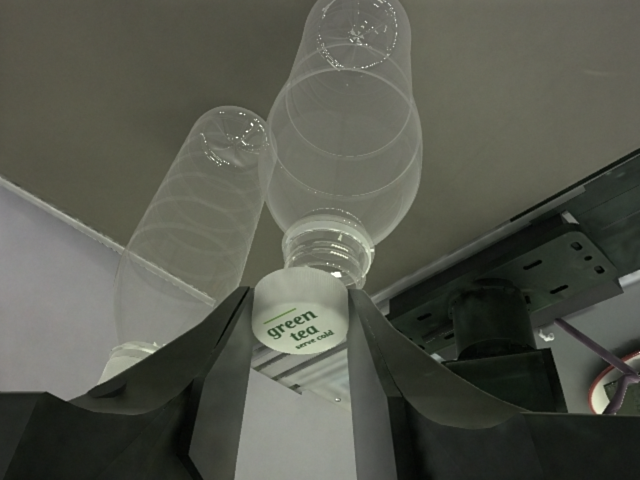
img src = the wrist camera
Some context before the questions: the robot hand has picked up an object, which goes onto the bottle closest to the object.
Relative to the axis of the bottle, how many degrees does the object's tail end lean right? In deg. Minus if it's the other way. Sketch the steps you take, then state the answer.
Leading end at (301,297)
10 mm back along its center line: (300,323)
If it were straight, that would be at (296,323)
The difference has a component of 3.7 px right
At about 3.26 px/mm, that's 3.7 / 3.26 = 1.1 mm
Its tail end leans asin(1.1 / 10) = 6° that way, so its leading end points left
Final answer: 6
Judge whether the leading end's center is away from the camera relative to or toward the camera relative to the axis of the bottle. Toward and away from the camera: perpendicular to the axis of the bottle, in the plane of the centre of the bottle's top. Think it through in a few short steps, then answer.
Leading end at (301,297), bottle at (322,288)
Gap along the axis ≈ 3.1 mm
Pushed straight on, it lands at (302,290)
Its miss has a component of 5.2 px away from the camera
Scale that way ≈ 1.94 px/mm
Offset = 5.2 / 1.94 = 2.7 mm
Final answer: away
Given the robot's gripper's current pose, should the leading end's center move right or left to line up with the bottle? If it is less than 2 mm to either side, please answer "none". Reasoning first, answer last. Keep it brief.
Leading end at (301,297), bottle at (322,288)
Gap along the axis ≈ 3.1 mm
Pushed straight on, it lands at (302,290)
Its miss has a component of 19.7 px left
Scale that way ≈ 3.08 px/mm
Offset = 19.7 / 3.08 = 6.4 mm
Final answer: right
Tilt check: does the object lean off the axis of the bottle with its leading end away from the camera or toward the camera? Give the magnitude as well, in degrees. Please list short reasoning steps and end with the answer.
If it were straight, the object would be seen about 53° from end-on
It's seen about 53° from end-on
Its tail end leans 53 - 53 = 0°
Final answer: 0 degrees
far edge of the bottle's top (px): (318,310)
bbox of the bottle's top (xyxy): [285, 262, 361, 311]
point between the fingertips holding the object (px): (301,284)
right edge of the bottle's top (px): (361,294)
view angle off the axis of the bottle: 51 degrees
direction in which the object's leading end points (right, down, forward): [0.00, -0.72, 0.70]
